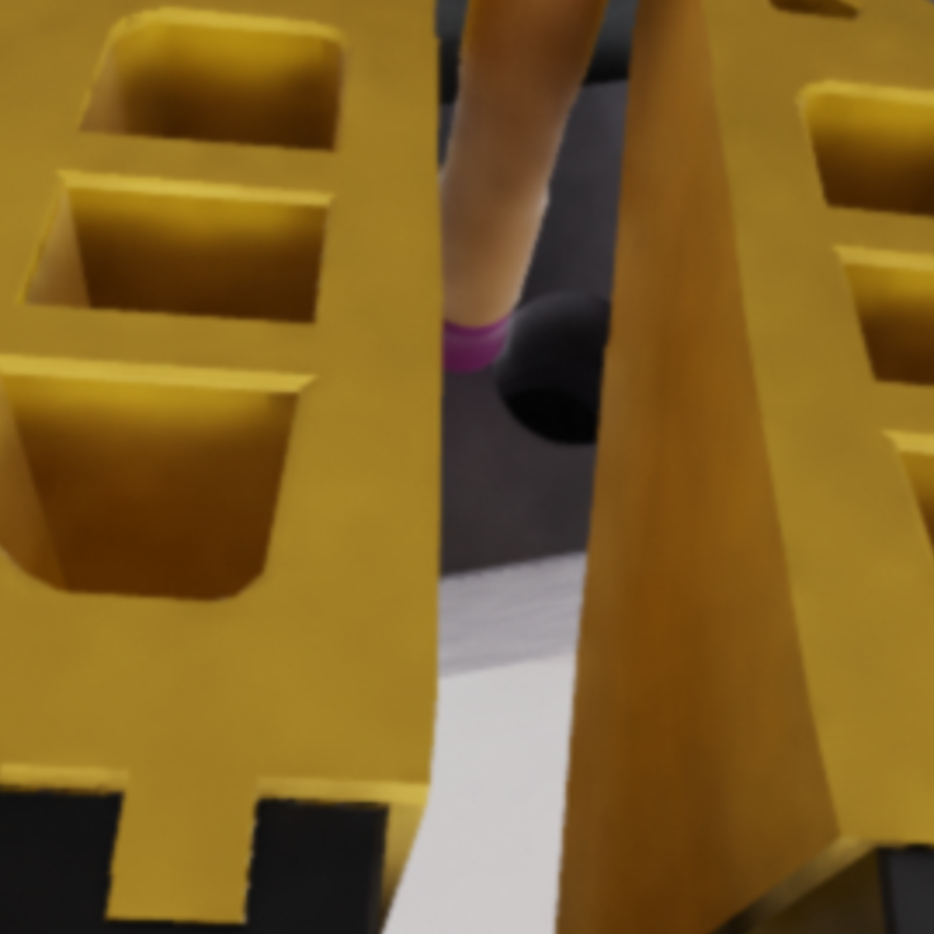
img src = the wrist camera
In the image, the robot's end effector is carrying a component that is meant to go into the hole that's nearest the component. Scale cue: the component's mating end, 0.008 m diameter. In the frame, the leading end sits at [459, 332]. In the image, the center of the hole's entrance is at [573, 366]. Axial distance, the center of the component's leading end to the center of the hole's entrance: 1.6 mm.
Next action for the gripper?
Tilt the component's rear end 5° toward the camera, pivoting on its leading end. Move the component 10.0 mm right. Then push it straight in.
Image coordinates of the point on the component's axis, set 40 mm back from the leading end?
[519, 77]
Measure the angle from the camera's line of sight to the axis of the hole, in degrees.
20°
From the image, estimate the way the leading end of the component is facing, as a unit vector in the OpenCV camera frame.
[-0.12, 0.51, 0.85]
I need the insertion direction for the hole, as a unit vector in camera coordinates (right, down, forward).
[-0.08, 0.45, 0.89]
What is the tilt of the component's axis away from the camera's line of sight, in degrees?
25°
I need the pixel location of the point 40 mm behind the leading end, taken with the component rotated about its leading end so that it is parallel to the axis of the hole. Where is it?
[494, 118]
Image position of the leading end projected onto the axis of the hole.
[575, 360]
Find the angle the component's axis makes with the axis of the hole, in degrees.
5°
